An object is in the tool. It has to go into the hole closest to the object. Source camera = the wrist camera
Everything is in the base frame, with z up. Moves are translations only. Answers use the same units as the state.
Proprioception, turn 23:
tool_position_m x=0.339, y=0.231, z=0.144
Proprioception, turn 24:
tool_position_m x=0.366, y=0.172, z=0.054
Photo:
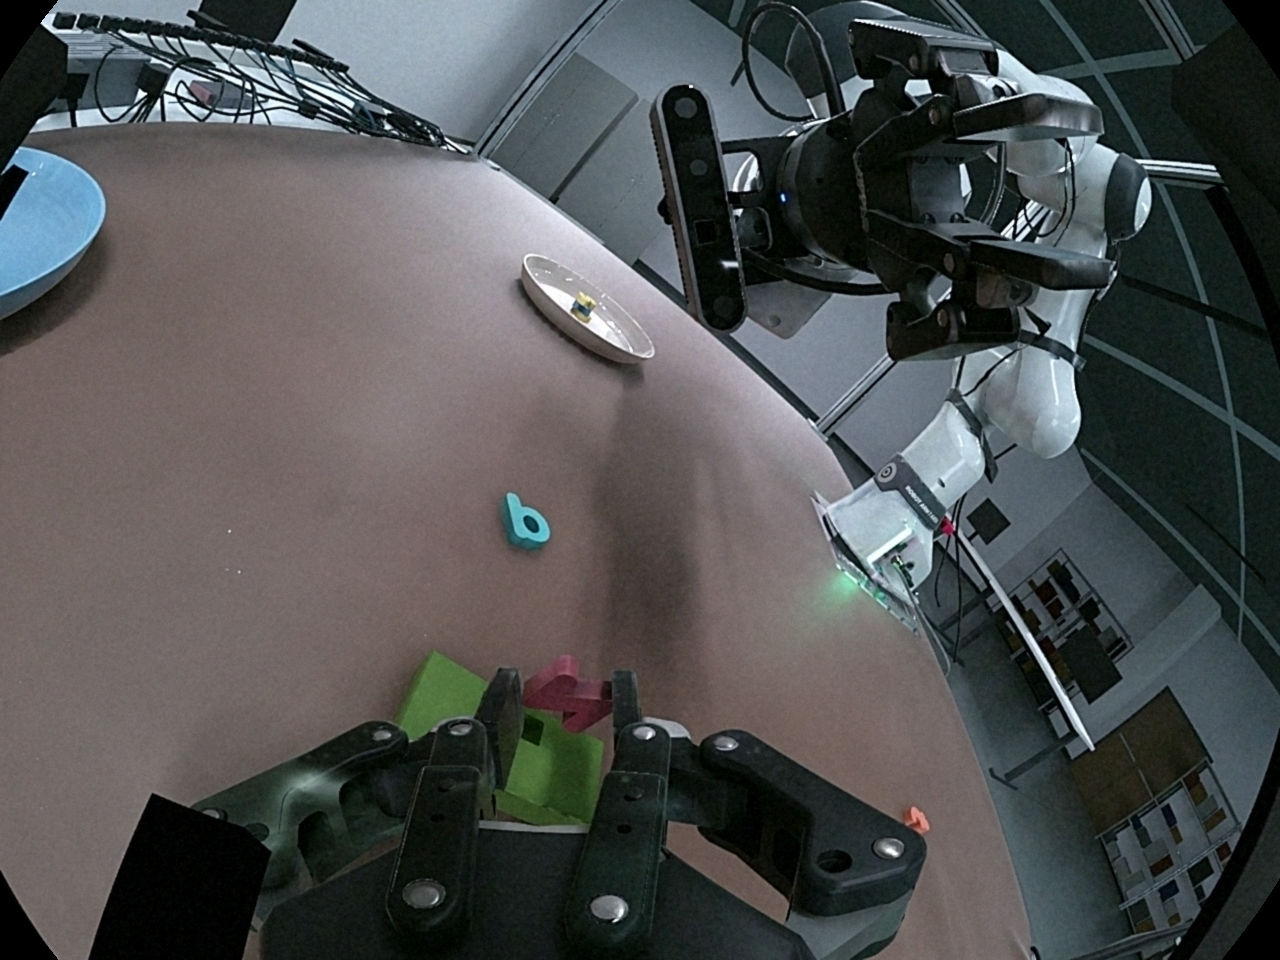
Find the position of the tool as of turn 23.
x=0.339, y=0.231, z=0.144

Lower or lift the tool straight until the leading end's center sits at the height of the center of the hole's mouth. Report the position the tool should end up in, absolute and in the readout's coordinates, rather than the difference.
x=0.366, y=0.172, z=0.029
